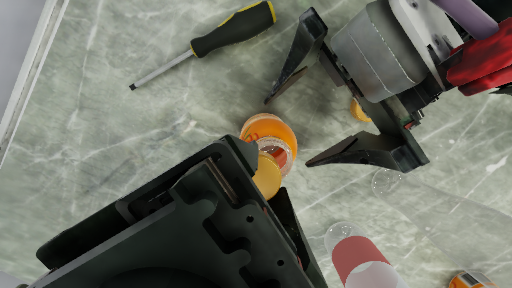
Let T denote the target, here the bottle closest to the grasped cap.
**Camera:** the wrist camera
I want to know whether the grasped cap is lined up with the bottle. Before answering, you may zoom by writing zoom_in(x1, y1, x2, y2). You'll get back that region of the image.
zoom_in(180, 120, 320, 260)
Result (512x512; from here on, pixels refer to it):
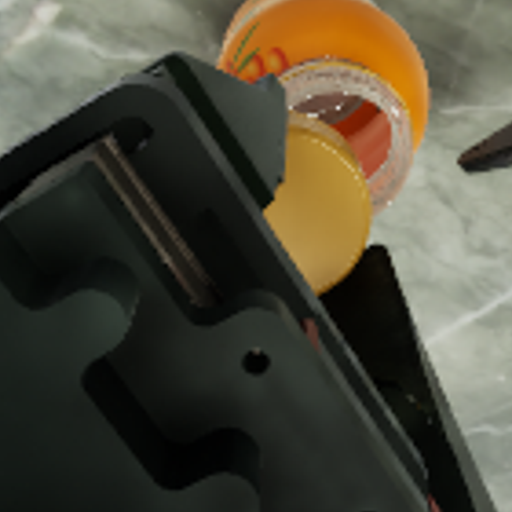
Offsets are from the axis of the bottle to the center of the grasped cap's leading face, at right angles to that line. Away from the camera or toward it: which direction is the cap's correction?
Toward the camera.
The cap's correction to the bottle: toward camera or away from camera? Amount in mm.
Toward camera, 5.3 mm.
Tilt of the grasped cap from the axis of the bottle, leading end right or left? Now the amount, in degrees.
2.3° left
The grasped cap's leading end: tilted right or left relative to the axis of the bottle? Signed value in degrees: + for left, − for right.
2.3
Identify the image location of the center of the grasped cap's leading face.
(275, 197)
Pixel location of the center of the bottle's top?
(335, 159)
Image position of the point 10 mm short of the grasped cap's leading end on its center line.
(277, 214)
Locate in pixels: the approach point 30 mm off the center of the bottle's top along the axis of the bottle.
(349, 212)
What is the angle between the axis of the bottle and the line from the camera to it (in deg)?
19.9
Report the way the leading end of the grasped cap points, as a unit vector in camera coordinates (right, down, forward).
[-0.05, -0.20, 0.98]
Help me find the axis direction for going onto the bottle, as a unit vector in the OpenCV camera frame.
[-0.01, -0.23, 0.97]
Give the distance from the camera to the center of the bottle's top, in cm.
16.6 cm
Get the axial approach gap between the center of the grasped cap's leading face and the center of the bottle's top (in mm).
4.6
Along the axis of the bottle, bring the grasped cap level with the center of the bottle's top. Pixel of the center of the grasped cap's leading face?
(275, 189)
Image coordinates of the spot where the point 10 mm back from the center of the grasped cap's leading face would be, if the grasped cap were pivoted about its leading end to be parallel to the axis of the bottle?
(275, 215)
